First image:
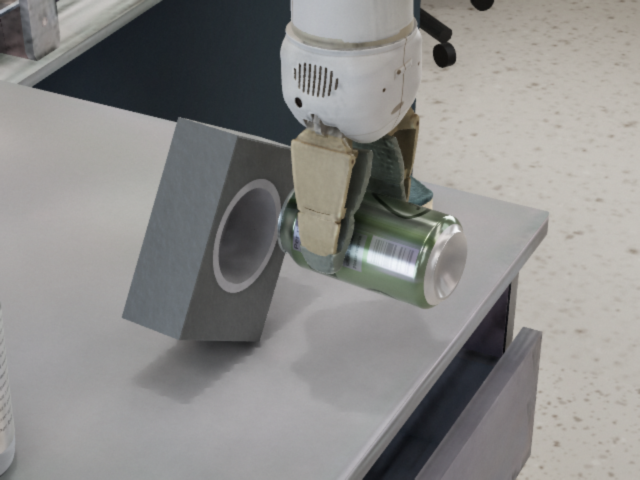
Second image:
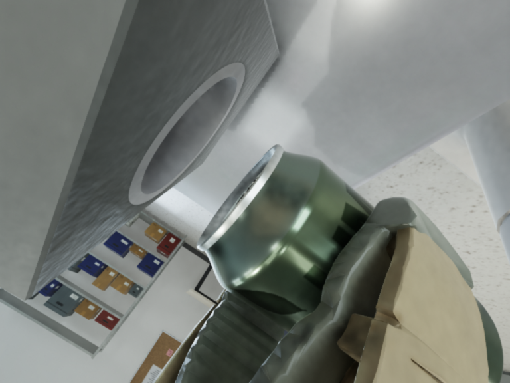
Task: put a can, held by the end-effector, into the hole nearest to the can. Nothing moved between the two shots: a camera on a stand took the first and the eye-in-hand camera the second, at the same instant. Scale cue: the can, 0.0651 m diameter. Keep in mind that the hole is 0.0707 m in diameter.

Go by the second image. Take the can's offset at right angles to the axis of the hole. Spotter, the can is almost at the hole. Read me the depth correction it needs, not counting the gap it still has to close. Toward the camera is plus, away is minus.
-23 mm
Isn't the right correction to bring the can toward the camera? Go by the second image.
No
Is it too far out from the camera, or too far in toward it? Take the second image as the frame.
Too far in toward the camera, 23 mm.
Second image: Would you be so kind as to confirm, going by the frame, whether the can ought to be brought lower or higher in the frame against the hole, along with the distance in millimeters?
Higher, 7 mm
